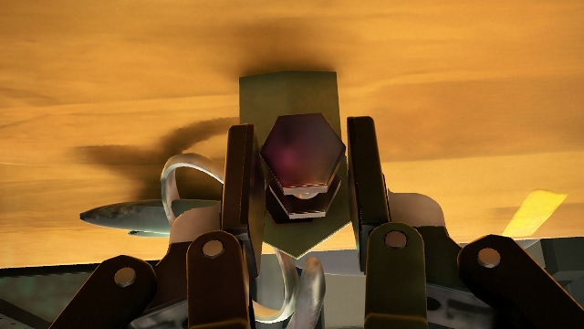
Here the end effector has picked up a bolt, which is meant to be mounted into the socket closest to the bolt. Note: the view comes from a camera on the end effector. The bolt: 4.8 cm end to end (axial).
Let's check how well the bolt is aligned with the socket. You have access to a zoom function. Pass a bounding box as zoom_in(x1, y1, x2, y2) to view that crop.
zoom_in(200, 120, 360, 280)
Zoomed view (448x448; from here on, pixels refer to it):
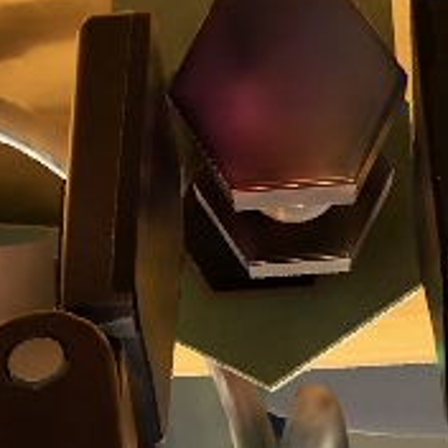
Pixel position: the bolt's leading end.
(294, 193)
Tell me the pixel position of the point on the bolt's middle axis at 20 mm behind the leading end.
(291, 153)
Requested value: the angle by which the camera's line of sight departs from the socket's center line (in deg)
7
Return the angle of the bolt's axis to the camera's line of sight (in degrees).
12
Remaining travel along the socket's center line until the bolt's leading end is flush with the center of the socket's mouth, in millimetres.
Can't tell exactly when looking along the axis: about 0 to 13 mm. A look from the side would settle it.
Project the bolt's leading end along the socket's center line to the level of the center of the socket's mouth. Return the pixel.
(294, 196)
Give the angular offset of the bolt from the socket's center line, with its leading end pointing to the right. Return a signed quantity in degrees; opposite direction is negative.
0
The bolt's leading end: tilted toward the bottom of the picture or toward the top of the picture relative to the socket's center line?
down
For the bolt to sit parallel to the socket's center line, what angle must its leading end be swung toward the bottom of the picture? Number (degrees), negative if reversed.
-6
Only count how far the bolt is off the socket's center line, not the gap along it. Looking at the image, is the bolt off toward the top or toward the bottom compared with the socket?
It's off toward the top of the image.
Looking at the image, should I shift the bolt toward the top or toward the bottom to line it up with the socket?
Shift it toward the bottom of the image.
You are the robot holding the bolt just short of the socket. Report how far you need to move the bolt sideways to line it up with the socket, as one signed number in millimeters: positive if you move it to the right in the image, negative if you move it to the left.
-4.4 mm
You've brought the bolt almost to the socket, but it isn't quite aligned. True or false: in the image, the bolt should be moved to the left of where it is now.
True
